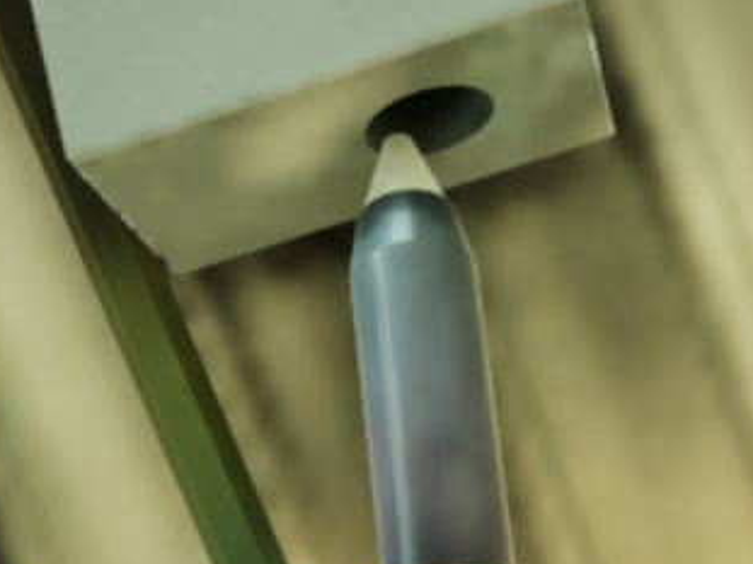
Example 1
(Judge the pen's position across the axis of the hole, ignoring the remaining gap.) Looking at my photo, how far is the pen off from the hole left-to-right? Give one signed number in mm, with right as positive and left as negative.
-3 mm

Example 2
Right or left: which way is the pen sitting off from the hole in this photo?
left

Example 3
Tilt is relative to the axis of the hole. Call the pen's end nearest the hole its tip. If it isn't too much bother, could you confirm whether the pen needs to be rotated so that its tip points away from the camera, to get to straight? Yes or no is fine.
No

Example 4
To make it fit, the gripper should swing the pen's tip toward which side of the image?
Left

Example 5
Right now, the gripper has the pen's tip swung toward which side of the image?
Right

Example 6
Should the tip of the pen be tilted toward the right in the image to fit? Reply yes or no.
no
